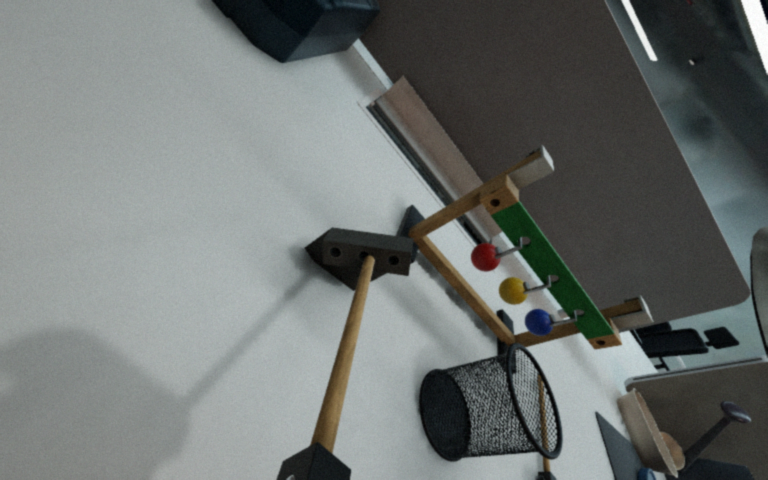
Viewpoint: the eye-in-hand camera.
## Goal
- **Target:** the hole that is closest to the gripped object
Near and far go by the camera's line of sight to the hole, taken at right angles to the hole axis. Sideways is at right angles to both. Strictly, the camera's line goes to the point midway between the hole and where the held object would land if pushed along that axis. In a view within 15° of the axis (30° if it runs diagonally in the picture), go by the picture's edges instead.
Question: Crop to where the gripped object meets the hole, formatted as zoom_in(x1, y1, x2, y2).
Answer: zoom_in(310, 210, 410, 310)
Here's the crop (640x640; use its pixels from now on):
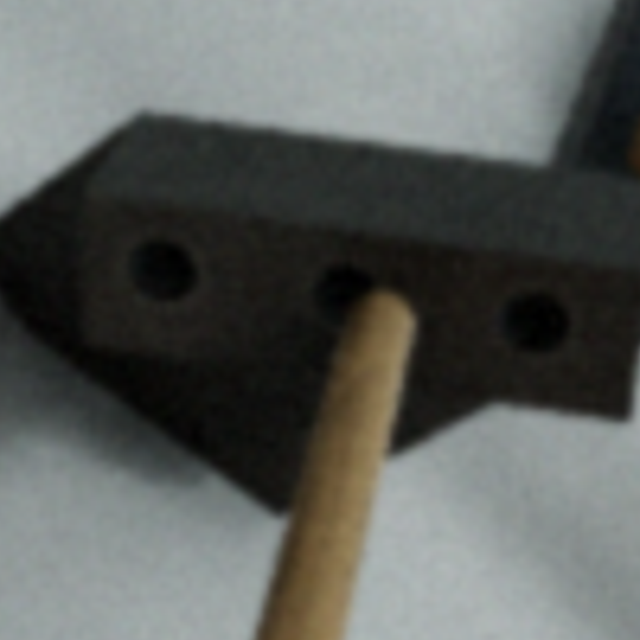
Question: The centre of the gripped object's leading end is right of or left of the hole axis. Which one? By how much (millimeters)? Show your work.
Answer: Leading end at [381, 317], hole at [346, 296]
Gap along the axis ≈ 3.6 mm
Pushed straight in, it lands at [386, 303]
Its miss has a component of 40.1 px right
Scale that way ≈ 8.21 px/mm
Offset = 40.1 / 8.21 = 4.9 mm
=> right, 4.9 mm
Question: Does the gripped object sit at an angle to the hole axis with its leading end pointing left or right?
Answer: left
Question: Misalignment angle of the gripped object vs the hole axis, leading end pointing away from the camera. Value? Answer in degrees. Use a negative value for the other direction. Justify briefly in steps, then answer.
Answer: If it were straight, the gripped object would be seen about 30° from end-on
It's seen about 26° from end-on
Its rear end leans 30 - 26 = 4° towards the camera, so its leading end points away from the camera
=> 4
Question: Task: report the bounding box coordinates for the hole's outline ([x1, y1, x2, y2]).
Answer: [310, 264, 382, 328]
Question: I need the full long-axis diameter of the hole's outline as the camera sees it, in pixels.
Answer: 73 px
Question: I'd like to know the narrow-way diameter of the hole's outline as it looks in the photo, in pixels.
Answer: 63 px
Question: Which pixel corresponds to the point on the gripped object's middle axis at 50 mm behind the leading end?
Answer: [326, 534]
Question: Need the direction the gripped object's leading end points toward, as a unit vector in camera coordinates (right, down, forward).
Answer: [0.07, -0.37, 0.93]
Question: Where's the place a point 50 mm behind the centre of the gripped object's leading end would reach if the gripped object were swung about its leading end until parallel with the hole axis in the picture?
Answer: [292, 556]
